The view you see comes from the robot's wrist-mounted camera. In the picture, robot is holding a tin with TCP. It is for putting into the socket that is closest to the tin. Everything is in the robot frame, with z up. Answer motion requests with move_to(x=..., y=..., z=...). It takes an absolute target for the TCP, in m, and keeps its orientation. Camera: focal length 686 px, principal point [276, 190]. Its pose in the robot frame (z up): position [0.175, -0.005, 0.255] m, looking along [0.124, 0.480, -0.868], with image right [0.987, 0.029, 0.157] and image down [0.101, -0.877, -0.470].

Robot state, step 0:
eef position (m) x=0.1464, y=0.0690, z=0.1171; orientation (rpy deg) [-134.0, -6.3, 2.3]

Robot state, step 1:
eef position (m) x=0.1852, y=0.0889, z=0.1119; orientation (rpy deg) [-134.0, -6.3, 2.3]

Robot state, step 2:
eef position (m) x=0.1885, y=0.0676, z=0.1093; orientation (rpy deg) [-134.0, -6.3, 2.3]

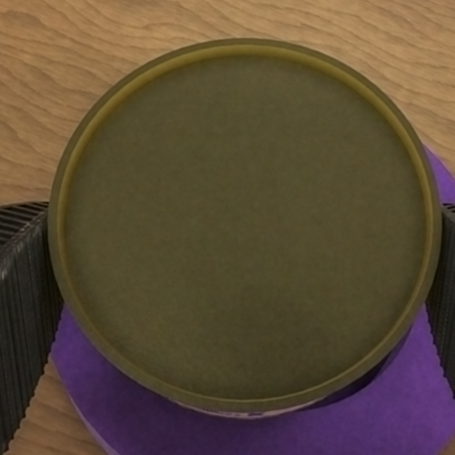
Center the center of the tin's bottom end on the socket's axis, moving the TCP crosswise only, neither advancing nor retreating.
move_to(x=0.1983, y=0.0729, z=0.1093)
